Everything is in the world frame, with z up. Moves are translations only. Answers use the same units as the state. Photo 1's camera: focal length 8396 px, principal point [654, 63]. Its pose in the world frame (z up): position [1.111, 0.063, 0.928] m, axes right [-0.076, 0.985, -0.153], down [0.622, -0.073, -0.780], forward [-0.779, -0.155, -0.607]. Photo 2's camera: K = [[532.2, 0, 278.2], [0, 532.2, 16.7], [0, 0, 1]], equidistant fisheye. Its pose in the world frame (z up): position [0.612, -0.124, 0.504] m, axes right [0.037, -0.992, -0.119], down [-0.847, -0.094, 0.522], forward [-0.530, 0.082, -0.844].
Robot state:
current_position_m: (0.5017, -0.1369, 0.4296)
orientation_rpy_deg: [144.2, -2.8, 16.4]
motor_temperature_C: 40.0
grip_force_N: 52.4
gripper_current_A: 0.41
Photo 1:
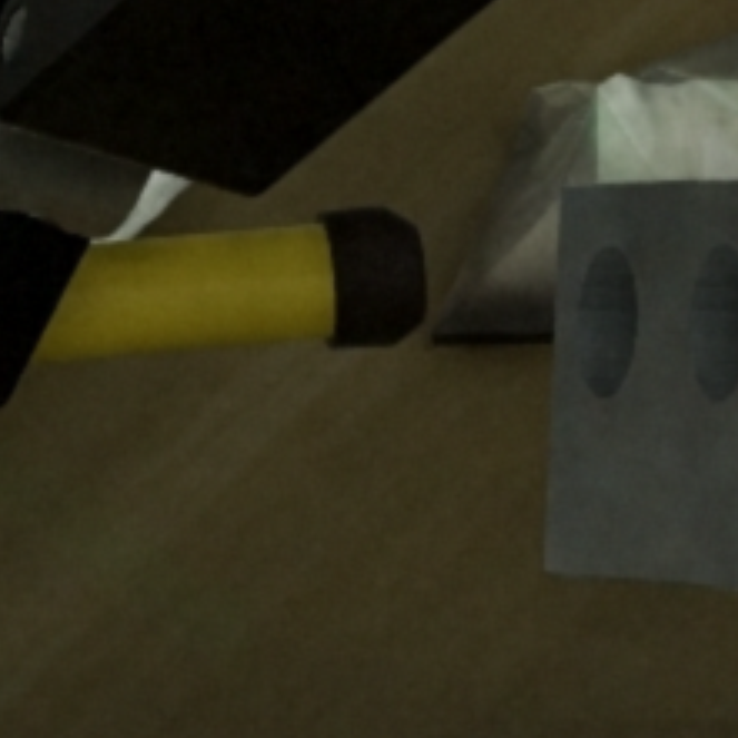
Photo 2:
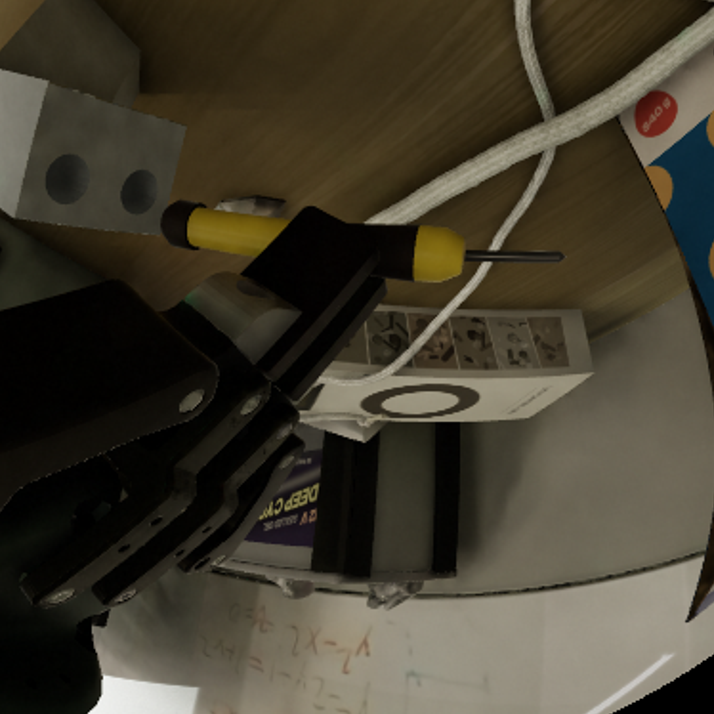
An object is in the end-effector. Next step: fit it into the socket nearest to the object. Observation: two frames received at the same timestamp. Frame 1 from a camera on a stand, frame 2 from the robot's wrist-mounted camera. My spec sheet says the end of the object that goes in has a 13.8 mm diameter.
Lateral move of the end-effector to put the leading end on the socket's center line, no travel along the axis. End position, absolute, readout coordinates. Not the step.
(0.5002, -0.1405, 0.4238)
